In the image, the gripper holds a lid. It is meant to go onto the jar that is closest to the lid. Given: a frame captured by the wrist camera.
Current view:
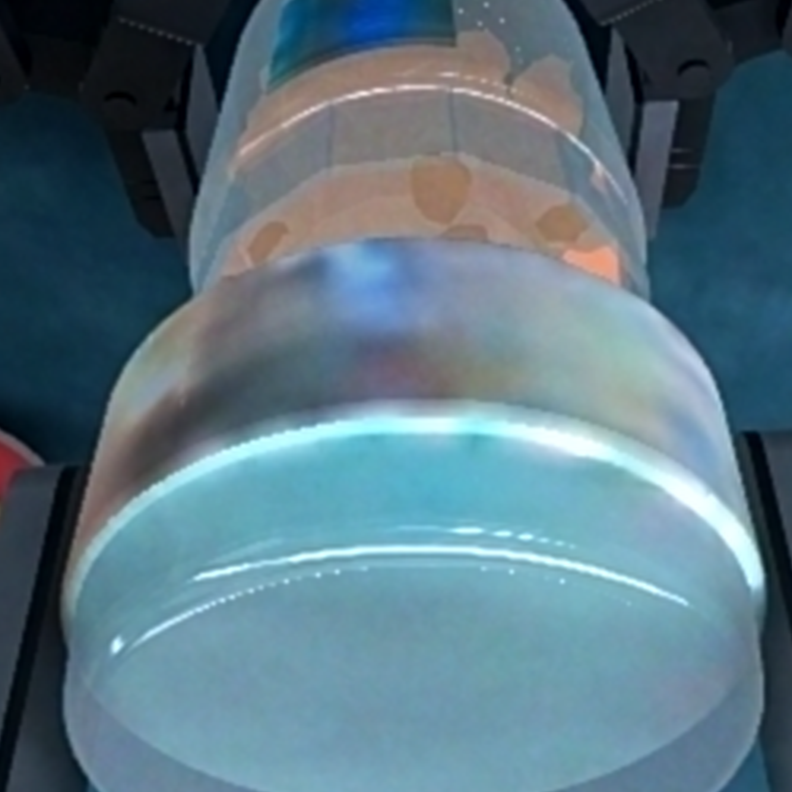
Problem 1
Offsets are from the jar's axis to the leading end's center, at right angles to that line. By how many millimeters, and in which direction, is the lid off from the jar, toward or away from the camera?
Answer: 4.1 mm toward the camera
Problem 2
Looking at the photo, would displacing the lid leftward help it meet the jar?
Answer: No
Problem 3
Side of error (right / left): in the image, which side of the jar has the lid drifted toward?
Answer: Left
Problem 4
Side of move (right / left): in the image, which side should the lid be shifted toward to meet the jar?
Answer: Right
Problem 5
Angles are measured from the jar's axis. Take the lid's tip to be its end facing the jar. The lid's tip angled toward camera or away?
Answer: toward
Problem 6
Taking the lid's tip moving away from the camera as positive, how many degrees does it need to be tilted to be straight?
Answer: 9°
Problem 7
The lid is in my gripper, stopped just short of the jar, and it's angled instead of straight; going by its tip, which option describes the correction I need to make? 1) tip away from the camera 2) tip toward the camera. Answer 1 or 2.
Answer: 1
